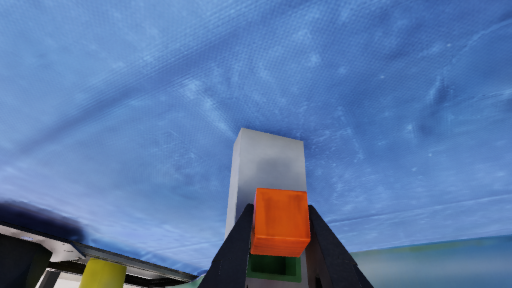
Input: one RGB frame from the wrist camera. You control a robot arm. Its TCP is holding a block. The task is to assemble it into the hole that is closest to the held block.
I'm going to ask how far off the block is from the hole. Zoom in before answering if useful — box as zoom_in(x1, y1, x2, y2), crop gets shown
zoom_in(190, 138, 340, 288)
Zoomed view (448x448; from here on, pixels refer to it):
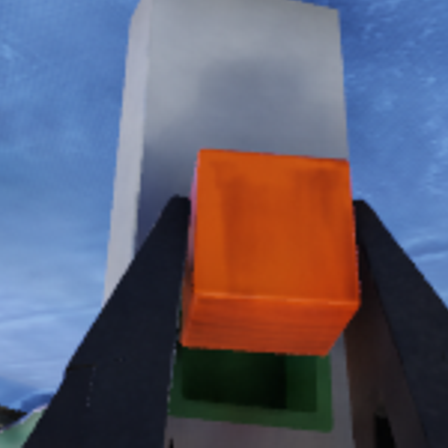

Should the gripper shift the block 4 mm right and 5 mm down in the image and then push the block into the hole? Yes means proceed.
No. Swing the block's back end 13° right and 4° down in the image, pivoting on its leading end. Then make that move, and guide it straight in.

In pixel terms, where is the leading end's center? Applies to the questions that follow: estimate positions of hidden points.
(253, 281)

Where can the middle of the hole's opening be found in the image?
(250, 332)

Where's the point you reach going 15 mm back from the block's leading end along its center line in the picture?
(266, 247)

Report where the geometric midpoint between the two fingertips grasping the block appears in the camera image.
(265, 244)

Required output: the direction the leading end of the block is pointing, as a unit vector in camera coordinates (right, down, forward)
[-0.09, 0.61, 0.78]

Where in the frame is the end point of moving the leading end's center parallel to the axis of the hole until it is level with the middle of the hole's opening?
(228, 302)
